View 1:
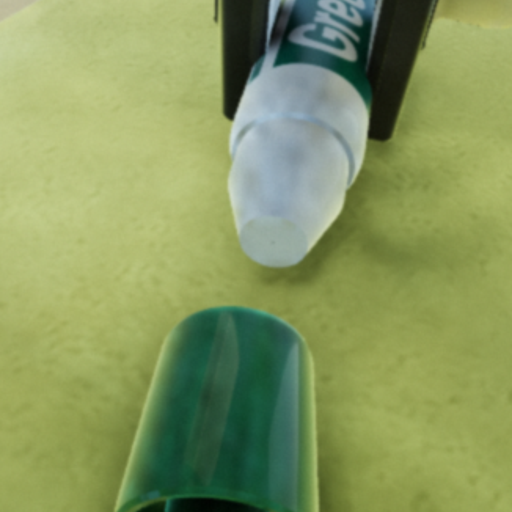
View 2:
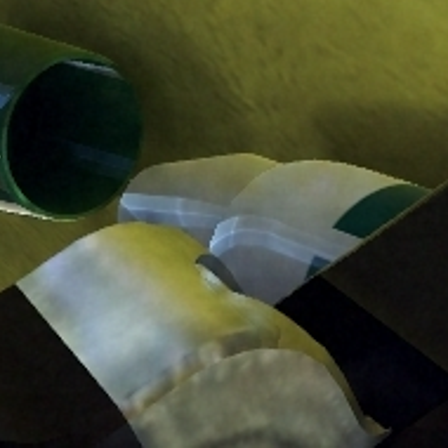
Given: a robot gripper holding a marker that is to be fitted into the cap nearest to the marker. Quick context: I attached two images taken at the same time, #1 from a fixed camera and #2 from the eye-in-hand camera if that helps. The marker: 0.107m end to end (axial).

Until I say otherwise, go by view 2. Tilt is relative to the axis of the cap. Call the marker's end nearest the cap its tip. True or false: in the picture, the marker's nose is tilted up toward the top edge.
True

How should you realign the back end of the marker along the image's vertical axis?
Tilt it up

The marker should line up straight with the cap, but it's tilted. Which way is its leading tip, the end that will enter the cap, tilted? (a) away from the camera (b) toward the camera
b

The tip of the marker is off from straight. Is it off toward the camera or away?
toward

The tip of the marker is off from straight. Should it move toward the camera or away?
away

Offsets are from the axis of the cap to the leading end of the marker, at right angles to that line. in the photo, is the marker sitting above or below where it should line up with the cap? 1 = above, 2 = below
2
